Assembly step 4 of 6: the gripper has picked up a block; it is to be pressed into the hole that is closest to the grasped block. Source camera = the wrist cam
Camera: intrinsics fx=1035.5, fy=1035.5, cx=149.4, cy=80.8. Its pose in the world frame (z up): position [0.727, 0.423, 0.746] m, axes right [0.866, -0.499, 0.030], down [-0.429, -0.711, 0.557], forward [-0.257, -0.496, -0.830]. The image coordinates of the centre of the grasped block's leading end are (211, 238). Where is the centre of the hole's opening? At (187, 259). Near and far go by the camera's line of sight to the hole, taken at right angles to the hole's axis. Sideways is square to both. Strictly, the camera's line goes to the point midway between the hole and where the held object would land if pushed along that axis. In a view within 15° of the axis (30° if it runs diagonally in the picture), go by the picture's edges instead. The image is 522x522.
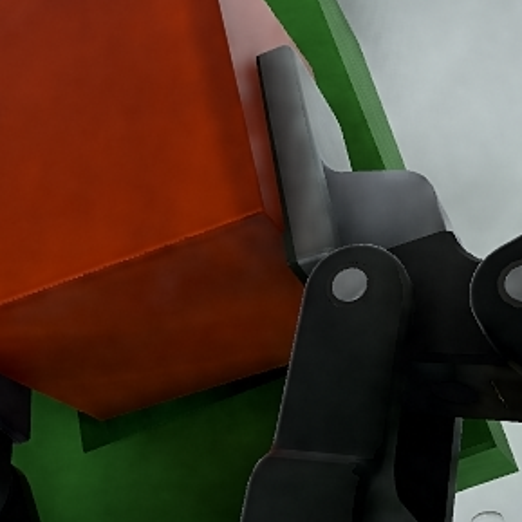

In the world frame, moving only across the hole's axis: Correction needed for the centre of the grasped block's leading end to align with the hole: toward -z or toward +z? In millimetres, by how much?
-z, 0.9 mm
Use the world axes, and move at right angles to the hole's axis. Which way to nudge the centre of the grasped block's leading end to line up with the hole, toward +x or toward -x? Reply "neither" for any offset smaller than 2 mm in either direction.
-x
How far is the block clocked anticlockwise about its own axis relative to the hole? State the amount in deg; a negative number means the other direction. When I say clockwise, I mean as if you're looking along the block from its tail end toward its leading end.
-4
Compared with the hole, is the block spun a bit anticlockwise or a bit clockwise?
clockwise
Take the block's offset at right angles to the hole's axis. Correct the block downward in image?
Yes
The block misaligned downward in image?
No
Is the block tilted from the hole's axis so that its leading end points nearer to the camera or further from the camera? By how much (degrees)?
Further, 1°
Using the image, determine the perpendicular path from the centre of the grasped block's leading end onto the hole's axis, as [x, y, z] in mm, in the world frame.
[-6.9, 0.3, -0.9]
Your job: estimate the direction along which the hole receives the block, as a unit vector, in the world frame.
[0.00, -0.95, -0.31]
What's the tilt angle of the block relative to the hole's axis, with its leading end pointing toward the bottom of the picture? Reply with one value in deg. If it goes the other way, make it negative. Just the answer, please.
-1
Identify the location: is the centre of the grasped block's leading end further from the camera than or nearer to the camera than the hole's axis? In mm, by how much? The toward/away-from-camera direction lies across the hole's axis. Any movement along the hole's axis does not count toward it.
Nearer, 4.2 mm
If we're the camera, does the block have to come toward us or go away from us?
away from us
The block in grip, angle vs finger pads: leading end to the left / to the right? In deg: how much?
Right, 1°
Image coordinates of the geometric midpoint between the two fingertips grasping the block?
(138, 140)
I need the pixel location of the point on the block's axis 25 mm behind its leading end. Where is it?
(145, 180)
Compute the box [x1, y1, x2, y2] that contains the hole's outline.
[46, 83, 369, 454]
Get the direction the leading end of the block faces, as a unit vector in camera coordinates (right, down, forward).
[0.46, 0.48, 0.75]
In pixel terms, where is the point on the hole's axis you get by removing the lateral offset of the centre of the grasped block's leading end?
(175, 249)
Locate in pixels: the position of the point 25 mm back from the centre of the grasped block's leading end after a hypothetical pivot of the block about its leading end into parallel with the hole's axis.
(144, 176)
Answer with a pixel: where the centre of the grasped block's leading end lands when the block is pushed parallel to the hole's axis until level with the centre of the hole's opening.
(222, 248)
